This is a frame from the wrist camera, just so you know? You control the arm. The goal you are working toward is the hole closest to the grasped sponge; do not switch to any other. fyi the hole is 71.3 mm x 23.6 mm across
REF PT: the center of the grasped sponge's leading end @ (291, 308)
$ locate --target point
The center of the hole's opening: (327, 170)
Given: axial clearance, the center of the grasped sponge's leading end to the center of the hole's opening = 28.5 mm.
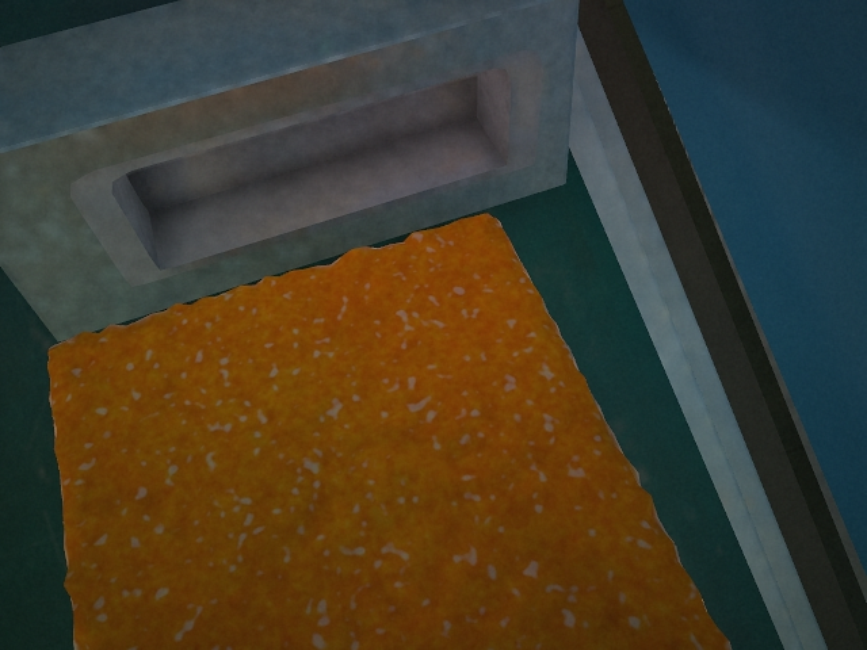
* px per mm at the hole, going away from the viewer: 4.3
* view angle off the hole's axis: 42°
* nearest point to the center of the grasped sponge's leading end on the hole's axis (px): (373, 283)
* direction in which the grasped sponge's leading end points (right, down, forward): [-0.33, -0.78, 0.54]
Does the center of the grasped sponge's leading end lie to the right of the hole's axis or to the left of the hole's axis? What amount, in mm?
13.5 mm left
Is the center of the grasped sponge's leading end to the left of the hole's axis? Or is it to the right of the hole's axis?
left
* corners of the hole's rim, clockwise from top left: (104, 178), (509, 62), (510, 164), (155, 272)
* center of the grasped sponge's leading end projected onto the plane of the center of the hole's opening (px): (254, 191)
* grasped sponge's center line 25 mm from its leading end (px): (333, 444)
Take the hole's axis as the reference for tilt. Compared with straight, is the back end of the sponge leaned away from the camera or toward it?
Away from the camera
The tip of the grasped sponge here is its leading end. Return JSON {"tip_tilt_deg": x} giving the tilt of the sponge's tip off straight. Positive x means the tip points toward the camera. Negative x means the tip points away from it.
{"tip_tilt_deg": 3}
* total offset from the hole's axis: 13.6 mm
